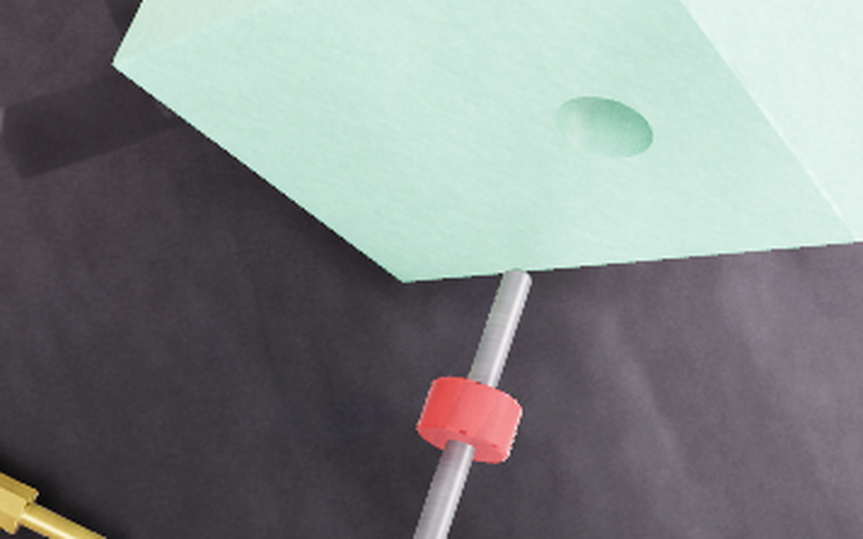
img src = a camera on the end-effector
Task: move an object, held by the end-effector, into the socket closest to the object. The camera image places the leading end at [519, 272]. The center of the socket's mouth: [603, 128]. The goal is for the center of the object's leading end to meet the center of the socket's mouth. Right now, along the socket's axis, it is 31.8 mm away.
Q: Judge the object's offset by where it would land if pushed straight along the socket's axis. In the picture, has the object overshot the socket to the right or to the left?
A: It has overshot to the left.

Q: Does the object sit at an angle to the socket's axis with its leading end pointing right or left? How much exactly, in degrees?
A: 0.8° right

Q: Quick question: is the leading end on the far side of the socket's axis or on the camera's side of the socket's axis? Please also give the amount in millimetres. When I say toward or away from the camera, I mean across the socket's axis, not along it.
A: 4.9 mm to the camera's side
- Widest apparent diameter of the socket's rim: 101 px
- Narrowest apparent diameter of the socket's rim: 57 px
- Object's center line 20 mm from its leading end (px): [479, 389]
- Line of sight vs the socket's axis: 57.2°
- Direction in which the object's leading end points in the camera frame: [0.32, -0.91, 0.28]
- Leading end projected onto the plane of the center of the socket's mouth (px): [574, 101]
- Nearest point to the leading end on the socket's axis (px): [551, 295]
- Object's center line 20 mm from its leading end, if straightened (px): [481, 389]
